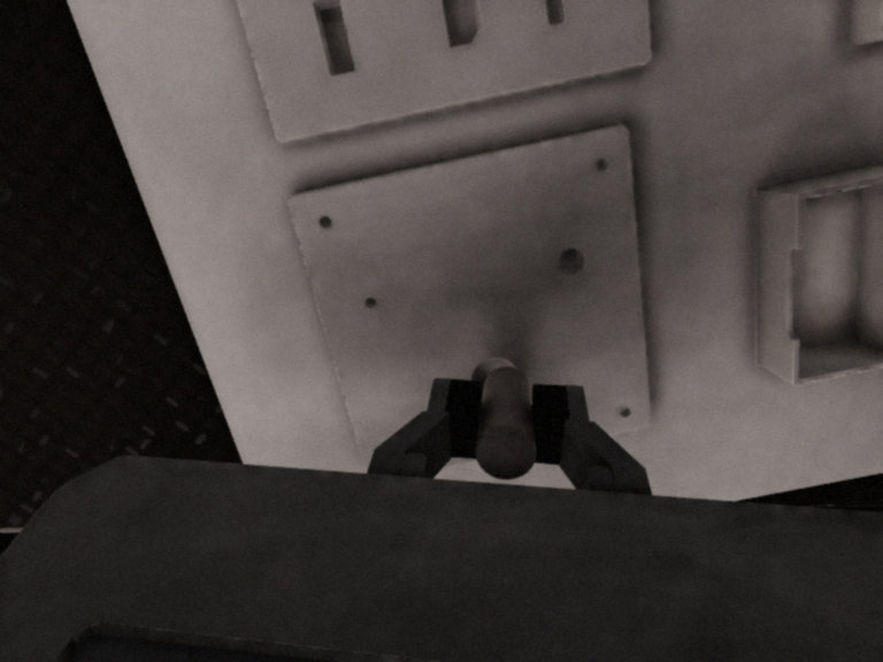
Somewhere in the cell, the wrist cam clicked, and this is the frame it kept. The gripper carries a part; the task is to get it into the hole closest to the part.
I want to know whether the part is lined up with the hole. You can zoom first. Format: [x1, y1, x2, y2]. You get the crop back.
[400, 340, 590, 530]
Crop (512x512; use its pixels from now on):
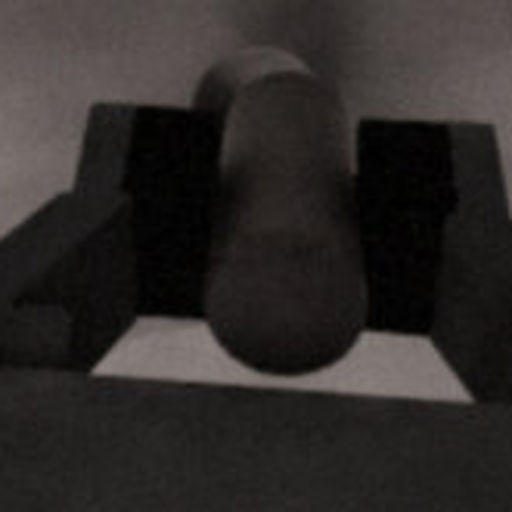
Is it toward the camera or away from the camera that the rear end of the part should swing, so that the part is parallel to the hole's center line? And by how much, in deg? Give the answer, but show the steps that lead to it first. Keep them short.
If it were straight, the part would be seen about 27° from end-on
It's seen about 20° from end-on
Its rear end leans 27 - 20 = 7° toward the camera, so its leading end points away from the camera
Answer: Away, 7°
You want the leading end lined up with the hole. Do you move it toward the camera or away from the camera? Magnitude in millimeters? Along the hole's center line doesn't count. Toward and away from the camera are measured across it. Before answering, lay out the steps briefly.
Leading end at (287, 128), hole at (257, 107)
Gap along the axis ≈ 5.5 mm
Pushed straight in, it lands at (280, 110)
Its miss has a component of 10.4 px away from the camera
Scale that way ≈ 6.76 px/mm
Offset = 10.4 / 6.76 = 1.5 mm
Answer: Toward, 1.5 mm
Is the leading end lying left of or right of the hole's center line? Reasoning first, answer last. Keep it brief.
Leading end at (287, 128), hole at (257, 107)
Gap along the axis ≈ 5.5 mm
Pushed straight in, it lands at (280, 110)
Its miss has a component of 21.4 px right
Scale that way ≈ 7.47 px/mm
Offset = 21.4 / 7.47 = 2.9 mm
Answer: Right
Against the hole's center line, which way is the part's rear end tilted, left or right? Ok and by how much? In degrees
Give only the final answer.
Left, 7°
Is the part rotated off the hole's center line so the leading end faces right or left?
Right
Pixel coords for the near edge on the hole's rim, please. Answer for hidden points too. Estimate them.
(237, 51)
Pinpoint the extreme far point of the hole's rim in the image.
(276, 162)
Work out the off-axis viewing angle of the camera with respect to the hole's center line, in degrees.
26°
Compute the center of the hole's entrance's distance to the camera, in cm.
19.1 cm
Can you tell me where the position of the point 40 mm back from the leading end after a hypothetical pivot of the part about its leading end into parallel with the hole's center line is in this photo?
(347, 292)
